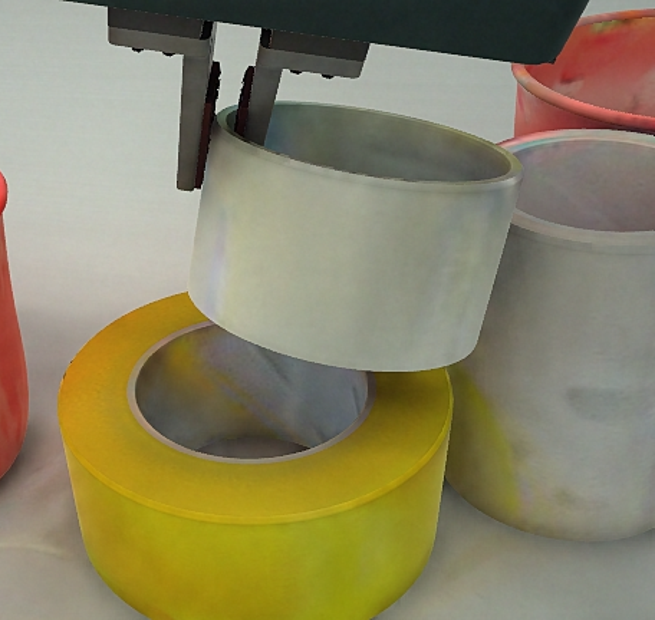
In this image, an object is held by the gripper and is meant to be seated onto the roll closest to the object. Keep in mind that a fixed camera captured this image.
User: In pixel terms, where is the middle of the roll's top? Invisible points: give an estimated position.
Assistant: (249, 382)

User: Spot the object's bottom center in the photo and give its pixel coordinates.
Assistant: (329, 304)

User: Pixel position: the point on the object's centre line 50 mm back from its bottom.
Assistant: (362, 151)

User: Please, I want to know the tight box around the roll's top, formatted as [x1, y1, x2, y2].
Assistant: [58, 282, 452, 519]

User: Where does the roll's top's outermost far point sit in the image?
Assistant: (253, 281)

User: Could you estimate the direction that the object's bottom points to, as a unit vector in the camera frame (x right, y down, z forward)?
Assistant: [-0.11, 0.91, 0.40]

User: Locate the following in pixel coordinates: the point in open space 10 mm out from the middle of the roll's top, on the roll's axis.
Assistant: (248, 359)

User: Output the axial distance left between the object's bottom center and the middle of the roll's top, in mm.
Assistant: 38 mm

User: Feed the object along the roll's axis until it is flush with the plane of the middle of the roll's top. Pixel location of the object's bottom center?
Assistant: (328, 401)

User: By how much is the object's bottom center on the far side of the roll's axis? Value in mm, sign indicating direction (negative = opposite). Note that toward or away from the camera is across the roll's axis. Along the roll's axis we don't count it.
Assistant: -10

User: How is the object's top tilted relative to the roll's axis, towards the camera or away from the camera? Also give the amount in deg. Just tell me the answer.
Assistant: away, 10.3 deg

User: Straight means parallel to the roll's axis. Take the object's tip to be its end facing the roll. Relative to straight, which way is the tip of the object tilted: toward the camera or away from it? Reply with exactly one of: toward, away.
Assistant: toward

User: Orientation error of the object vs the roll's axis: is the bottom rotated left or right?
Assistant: left

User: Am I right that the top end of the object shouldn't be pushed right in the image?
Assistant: Yes
